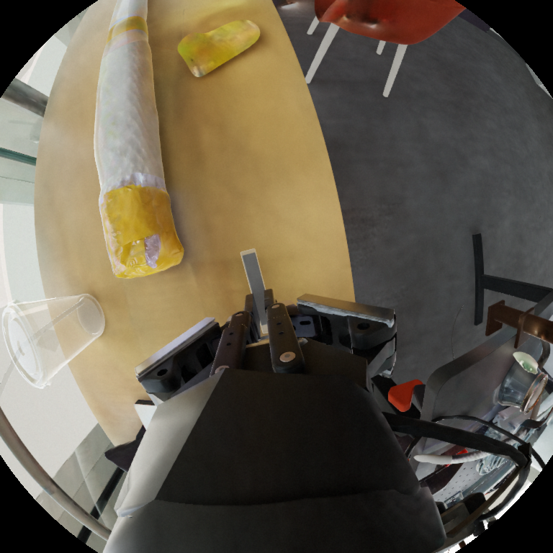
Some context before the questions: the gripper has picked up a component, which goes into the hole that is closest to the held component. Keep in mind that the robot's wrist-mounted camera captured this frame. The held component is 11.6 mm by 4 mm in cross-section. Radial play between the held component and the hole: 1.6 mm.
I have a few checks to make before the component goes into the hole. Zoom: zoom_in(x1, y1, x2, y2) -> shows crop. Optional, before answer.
zoom_in(200, 270, 300, 370)
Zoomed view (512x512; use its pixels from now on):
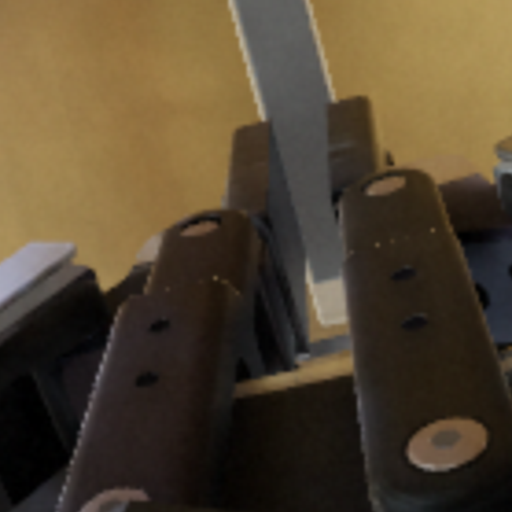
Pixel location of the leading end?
(356, 315)
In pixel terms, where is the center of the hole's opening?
(340, 343)
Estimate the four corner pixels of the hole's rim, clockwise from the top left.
(297, 345), (383, 323), (385, 340), (295, 363)
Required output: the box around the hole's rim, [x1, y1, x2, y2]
[295, 323, 385, 363]
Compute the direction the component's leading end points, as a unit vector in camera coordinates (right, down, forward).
[0.24, 0.96, 0.17]
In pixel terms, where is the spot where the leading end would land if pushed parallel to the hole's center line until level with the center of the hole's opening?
(362, 335)
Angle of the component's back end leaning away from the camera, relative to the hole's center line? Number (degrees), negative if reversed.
-2
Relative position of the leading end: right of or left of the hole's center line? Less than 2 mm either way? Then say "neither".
right
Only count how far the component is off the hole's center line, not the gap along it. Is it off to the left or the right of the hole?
right
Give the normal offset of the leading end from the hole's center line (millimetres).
4 mm
